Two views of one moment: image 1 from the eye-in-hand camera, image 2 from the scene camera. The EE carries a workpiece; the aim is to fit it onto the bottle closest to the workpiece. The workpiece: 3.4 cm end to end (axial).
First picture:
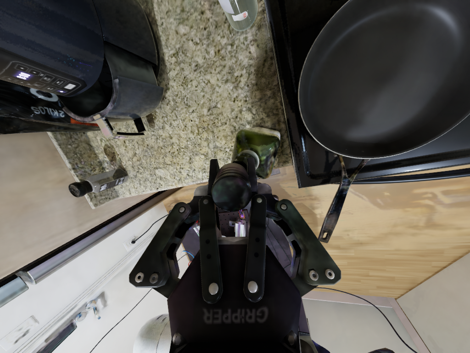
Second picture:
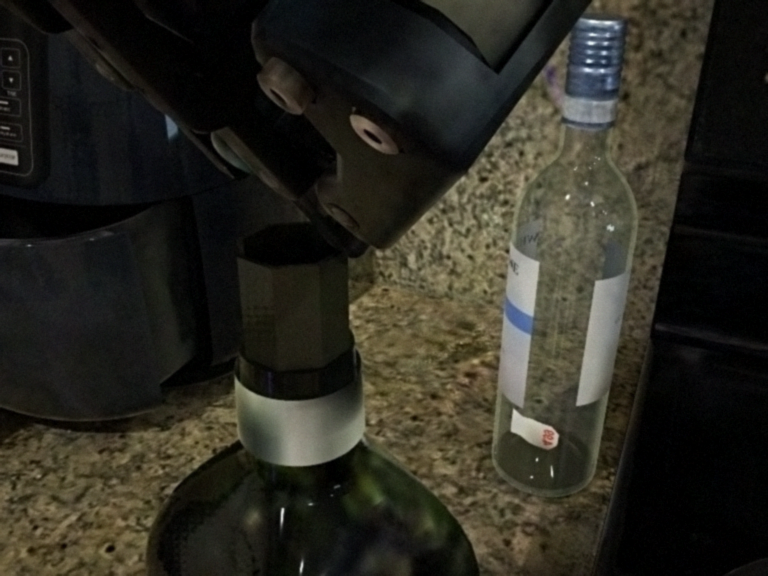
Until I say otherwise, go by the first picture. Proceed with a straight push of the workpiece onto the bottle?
No. Swing the workpiece's rear end 15° left, pivoting on its leading end. Then slide it straight on.
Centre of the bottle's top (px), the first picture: (238,171)
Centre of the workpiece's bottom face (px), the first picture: (232,178)
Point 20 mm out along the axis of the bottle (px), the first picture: (233,177)
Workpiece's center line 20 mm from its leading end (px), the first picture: (232,187)
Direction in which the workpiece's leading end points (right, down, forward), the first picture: [0.01, -0.36, 0.93]
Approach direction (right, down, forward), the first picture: [0.28, -0.32, 0.90]
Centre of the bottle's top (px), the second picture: (291,243)
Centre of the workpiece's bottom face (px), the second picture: (286,143)
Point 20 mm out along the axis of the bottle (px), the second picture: (287,157)
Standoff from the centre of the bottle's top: 23 mm
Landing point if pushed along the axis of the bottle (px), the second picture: (292,243)
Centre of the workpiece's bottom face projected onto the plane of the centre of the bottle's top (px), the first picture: (238,171)
